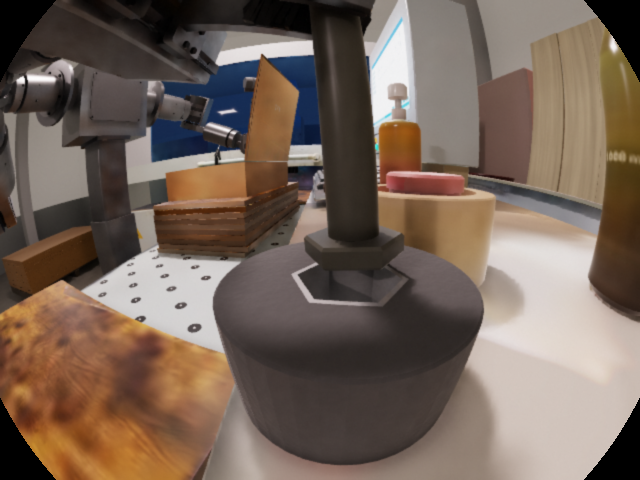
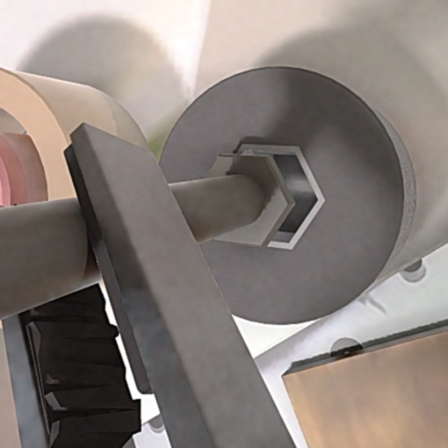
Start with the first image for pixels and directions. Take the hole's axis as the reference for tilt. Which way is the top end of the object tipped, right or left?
It's tipped left.
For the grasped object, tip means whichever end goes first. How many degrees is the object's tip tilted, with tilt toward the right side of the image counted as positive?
3.2°
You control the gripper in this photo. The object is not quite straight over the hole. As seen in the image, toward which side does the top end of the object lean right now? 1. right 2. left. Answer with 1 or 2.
2
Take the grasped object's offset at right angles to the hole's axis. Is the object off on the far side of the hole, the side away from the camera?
Yes
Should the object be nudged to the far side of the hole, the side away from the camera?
No
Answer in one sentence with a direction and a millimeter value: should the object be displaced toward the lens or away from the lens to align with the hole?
It should be displaced 4.7 mm toward the lens.
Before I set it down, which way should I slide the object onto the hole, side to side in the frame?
Left
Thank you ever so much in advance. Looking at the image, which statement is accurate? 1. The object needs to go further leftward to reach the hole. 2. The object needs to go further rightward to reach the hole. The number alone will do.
1
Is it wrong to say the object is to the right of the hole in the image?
No
